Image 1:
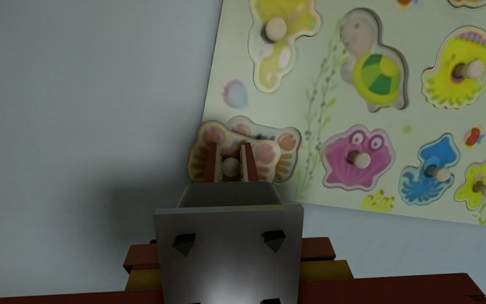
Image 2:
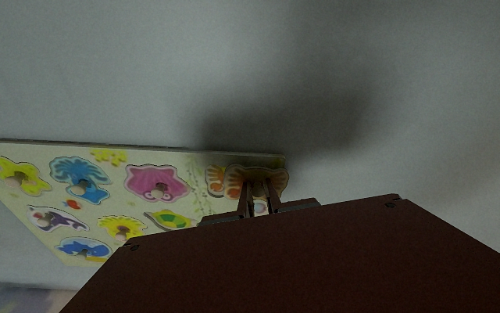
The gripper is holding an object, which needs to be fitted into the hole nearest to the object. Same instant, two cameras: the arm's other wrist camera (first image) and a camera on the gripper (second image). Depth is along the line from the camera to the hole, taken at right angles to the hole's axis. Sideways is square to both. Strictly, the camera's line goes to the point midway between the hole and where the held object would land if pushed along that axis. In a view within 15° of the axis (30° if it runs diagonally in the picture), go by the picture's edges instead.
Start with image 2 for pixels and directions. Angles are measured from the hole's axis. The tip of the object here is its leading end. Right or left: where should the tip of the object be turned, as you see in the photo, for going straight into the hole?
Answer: right
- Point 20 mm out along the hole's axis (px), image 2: (233, 199)
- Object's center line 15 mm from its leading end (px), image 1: (234, 167)
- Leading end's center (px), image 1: (234, 160)
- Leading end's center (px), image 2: (254, 182)
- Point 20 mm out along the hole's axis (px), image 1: (268, 160)
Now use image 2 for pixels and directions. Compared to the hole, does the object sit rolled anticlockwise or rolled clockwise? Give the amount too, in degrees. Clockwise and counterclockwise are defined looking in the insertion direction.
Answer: Clockwise, 5.6°
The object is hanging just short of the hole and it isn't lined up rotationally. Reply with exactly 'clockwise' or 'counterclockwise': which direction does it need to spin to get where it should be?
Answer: counterclockwise
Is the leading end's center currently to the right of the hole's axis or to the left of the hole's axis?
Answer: Right
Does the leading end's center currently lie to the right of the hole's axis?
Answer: Yes
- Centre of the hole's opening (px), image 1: (260, 151)
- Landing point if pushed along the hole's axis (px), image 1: (233, 158)
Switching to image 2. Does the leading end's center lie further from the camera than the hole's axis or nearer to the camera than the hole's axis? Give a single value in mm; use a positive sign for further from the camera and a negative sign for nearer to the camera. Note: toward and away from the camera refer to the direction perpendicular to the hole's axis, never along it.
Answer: -8
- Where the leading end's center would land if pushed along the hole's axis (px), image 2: (254, 178)
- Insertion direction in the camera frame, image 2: [0.02, -0.60, 0.80]
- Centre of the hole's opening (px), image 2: (235, 183)
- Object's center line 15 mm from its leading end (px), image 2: (256, 195)
